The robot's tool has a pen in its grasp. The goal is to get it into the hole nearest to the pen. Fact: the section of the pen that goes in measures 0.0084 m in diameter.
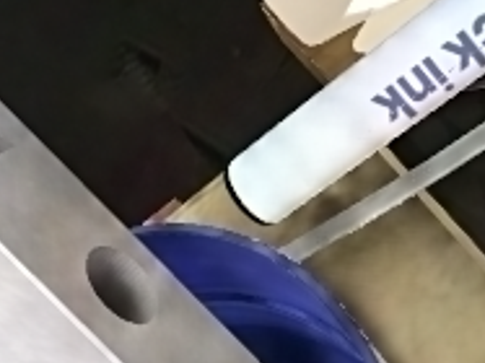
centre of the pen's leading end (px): (246, 198)
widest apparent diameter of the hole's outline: 93 px
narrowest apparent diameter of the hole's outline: 52 px
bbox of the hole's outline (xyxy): [85, 246, 158, 324]
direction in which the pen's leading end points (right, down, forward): [-0.71, 0.57, 0.41]
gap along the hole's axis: 17 mm
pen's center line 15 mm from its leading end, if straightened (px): (348, 108)
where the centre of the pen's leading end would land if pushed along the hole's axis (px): (149, 282)

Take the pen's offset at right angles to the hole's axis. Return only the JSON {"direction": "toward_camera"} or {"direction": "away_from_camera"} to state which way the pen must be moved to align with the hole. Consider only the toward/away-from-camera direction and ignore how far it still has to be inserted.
{"direction": "toward_camera"}

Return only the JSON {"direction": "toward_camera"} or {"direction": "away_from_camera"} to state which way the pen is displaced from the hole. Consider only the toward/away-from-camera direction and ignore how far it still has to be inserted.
{"direction": "away_from_camera"}

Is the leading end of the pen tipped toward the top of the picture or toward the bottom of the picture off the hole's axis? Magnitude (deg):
4° up

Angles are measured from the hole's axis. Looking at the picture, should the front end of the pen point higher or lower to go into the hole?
lower
